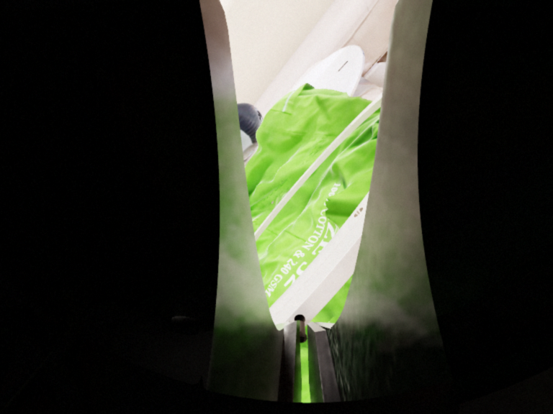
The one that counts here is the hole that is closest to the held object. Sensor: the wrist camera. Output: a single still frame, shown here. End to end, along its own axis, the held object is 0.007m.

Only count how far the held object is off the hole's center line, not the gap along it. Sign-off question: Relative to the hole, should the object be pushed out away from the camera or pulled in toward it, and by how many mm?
In toward the camera, 0.8 mm
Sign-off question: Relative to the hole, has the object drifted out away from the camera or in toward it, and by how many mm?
Out away from the camera, 0.8 mm
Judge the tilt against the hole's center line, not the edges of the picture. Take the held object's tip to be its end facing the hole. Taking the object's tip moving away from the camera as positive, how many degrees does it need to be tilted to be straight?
22°
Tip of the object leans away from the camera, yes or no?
No
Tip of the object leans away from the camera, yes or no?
No
